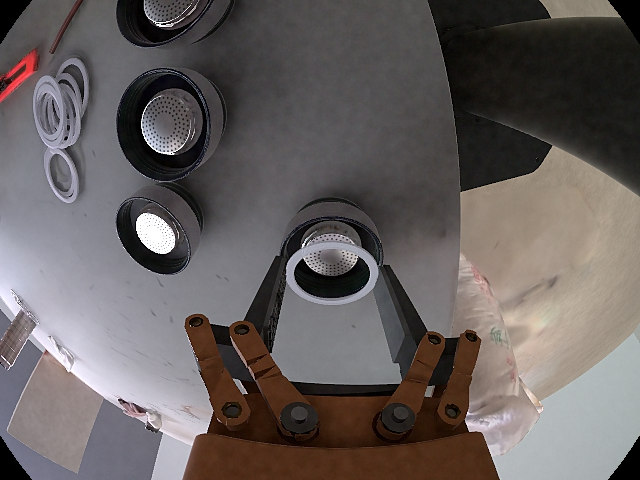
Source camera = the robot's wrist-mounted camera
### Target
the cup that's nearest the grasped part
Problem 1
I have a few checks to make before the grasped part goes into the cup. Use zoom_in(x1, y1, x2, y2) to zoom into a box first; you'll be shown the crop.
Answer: zoom_in(230, 180, 400, 350)
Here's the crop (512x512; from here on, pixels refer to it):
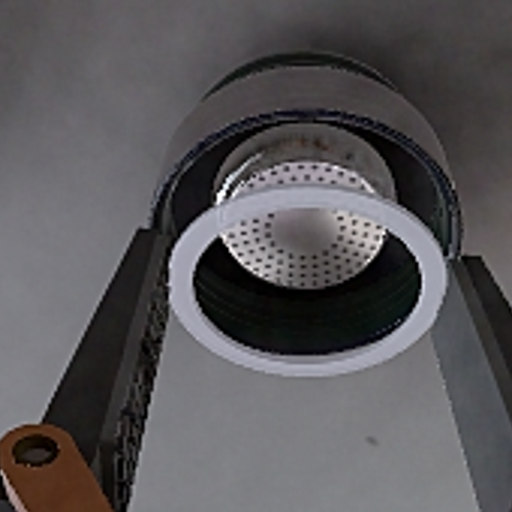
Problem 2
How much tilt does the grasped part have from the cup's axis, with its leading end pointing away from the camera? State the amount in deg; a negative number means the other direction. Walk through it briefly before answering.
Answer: Leading end at [307, 288]
10 mm back along its center line: [307, 324]
If it were straight, that would be at [308, 321]
The difference has a component of 3.2 px away from the camera
At about 3.51 px/mm, that's 3.2 / 3.51 = 0.9 mm
Its rear end leans asin(0.9 / 10) = 5° that way, so its leading end points towards the camera
=> -5
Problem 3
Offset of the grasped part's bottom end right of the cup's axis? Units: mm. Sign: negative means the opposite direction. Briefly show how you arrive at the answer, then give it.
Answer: Leading end at [307, 288], cup at [305, 248]
Gap along the axis ≈ 7.3 mm
Pushed straight in, it lands at [306, 265]
Its miss has a component of 0.6 px right
Scale that way ≈ 4.63 px/mm
Offset = 0.6 / 4.63 = 0.1 mm
=> 0.1
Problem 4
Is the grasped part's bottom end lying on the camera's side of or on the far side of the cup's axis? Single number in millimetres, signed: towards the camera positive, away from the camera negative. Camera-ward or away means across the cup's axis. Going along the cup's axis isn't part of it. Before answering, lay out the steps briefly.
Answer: Leading end at [307, 288], cup at [305, 248]
Gap along the axis ≈ 7.3 mm
Pushed straight in, it lands at [306, 265]
Its miss has a component of 16.8 px away from the camera
Scale that way ≈ 3.55 px/mm
Offset = 16.8 / 3.55 = 4.7 mm
=> -4.7
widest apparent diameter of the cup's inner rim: 300 px
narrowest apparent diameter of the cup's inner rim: 233 px
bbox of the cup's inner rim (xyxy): [155, 117, 454, 351]
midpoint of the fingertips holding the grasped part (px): [306, 275]
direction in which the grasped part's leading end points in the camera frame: [0.03, -0.64, 0.77]
